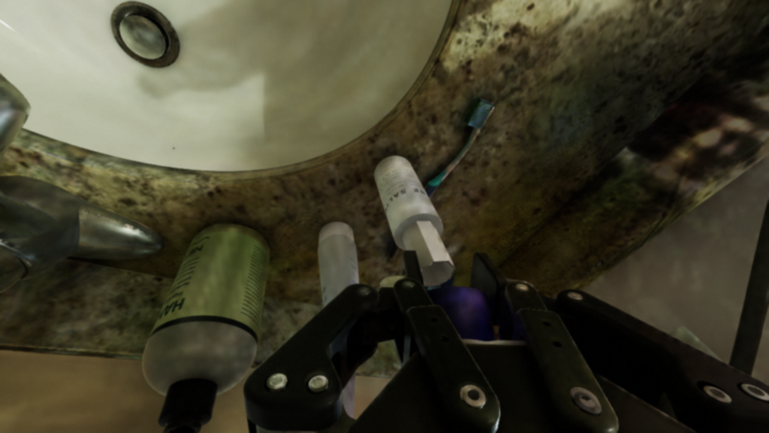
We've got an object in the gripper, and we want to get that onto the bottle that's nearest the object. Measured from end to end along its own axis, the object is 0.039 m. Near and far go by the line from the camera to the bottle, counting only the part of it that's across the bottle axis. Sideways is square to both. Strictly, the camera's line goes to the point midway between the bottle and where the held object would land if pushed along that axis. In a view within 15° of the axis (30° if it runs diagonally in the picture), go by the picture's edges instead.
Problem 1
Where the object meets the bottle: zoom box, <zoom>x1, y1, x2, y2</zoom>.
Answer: <zoom>360, 180, 540, 360</zoom>
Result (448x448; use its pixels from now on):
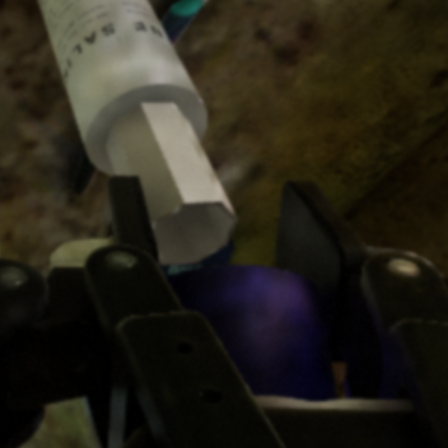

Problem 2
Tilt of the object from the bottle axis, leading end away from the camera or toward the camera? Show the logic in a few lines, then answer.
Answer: If it were straight, the object would be seen about 59° from end-on
It's seen about 69° from end-on
Its rear end leans 69 - 59 = 10° away from the camera, so its leading end points toward the camera
So: Toward

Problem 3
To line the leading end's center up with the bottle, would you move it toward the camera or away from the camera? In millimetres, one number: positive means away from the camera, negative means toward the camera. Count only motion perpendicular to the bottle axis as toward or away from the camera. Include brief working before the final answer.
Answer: Leading end at [227, 299], bottle at [190, 234]
Gap along the axis ≈ 26.7 mm
Pushed straight on, it lands at [184, 201]
Its miss has a component of 32.9 px toward the camera
Scale that way ≈ 2.66 px/mm
Offset = 32.9 / 2.66 = 12.4 mm
So: +12.4

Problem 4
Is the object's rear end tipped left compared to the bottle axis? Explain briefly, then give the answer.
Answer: Leading end at [227, 299]
10 mm back along its center line: [232, 350]
If it were straight, that would be at [246, 343]
The difference has a component of 15.6 px left
At about 5.28 px/mm, that's 15.6 / 5.28 = 3.0 mm
Its rear end leans asin(3.0 / 10) = 17° that way, so its leading end points right
So: Yes
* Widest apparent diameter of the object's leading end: 181 px
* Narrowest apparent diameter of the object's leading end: 65 px
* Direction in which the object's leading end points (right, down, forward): [0.03, -0.80, 0.60]
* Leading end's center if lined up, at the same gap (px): [232, 331]
